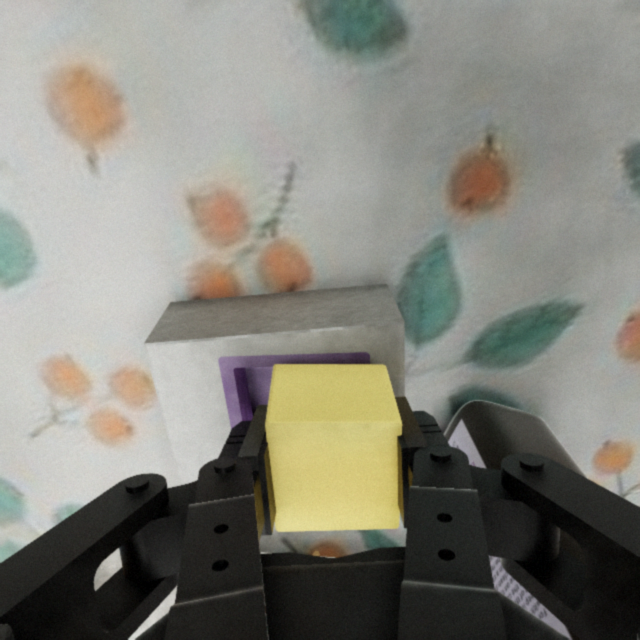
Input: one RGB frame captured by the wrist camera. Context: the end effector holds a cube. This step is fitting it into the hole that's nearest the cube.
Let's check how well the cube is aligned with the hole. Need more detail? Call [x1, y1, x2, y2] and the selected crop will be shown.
[190, 280, 530, 620]
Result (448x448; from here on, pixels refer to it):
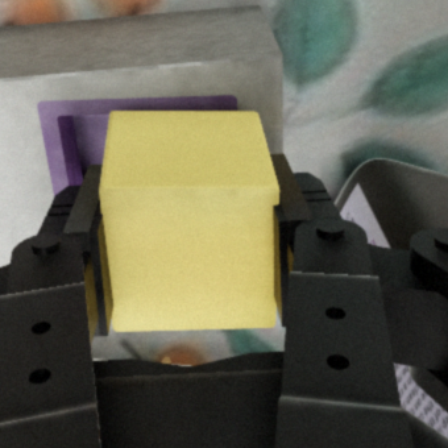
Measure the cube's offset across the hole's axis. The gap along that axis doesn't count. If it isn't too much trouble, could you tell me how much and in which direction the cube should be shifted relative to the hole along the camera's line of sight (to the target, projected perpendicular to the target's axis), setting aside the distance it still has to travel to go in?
3.4 mm away from the camera
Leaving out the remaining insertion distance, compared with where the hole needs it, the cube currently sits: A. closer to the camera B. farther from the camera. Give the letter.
A
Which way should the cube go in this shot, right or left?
It should go left.
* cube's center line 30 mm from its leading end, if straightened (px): (196, 259)
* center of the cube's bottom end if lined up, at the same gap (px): (146, 188)
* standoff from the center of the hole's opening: 0.33 cm
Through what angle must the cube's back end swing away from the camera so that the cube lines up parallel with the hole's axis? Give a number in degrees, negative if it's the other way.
4
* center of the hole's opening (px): (146, 180)
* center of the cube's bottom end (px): (187, 174)
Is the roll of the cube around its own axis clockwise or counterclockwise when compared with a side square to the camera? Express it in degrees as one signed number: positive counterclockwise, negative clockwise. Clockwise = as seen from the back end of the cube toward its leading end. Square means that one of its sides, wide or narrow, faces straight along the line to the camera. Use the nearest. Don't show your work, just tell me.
1
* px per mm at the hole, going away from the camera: 3.2
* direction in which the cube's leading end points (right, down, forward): [0.00, -0.35, 0.94]
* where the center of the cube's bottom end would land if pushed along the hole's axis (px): (187, 167)
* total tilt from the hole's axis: 5°
